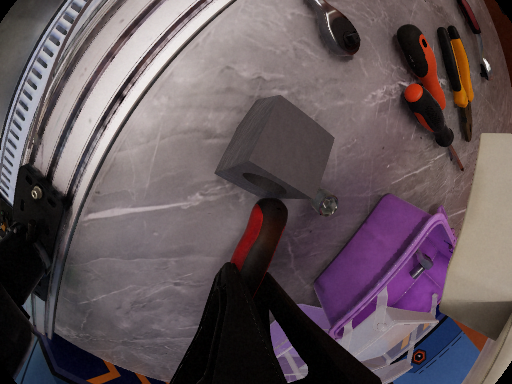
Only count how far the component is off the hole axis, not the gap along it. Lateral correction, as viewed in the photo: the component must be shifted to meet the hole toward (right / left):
Left

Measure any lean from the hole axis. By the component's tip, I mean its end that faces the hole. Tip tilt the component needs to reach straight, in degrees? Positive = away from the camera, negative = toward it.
-3°

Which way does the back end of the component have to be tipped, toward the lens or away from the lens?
Away from the lens

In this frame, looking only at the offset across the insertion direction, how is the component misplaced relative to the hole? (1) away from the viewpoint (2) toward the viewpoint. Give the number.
1
